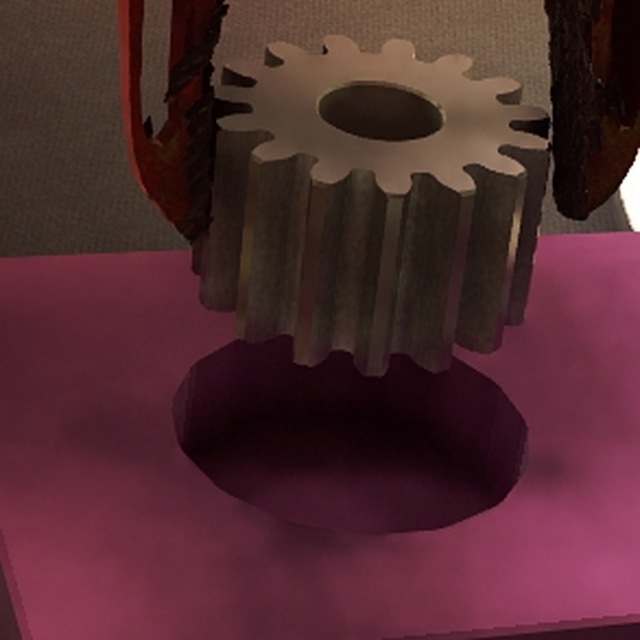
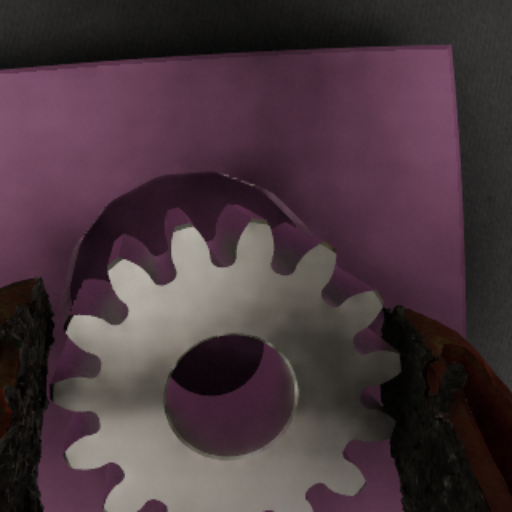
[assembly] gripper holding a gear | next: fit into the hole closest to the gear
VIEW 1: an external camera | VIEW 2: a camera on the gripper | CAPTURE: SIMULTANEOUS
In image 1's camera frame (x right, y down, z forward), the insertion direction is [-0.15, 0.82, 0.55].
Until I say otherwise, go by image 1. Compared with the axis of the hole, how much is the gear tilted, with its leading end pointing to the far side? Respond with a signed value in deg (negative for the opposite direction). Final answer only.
-1

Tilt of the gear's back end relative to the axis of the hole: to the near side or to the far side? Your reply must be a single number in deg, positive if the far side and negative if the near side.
1

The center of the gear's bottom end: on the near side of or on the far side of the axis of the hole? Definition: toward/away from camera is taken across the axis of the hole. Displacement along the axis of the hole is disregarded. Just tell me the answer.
Far side

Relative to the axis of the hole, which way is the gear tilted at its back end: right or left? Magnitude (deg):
Left, 1°

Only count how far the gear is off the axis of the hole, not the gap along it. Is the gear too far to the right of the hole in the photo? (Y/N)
N

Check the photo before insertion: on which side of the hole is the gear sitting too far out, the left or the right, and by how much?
The left, 1.6 mm

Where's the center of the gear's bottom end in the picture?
(360, 286)

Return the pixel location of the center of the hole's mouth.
(352, 424)

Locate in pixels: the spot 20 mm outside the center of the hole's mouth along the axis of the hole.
(371, 294)

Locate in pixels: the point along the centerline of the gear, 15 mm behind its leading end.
(372, 182)

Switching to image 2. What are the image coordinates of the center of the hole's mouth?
(197, 308)

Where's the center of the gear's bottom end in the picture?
(212, 346)

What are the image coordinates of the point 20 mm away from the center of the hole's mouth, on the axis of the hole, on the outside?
(205, 332)

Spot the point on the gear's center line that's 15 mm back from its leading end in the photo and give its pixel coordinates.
(222, 374)

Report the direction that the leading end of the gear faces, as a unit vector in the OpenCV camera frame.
[-0.05, -0.05, 1.00]

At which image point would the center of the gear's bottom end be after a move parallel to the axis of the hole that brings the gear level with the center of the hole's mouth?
(203, 320)

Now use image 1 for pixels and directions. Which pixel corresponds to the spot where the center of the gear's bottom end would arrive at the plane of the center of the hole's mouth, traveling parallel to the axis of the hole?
(341, 415)
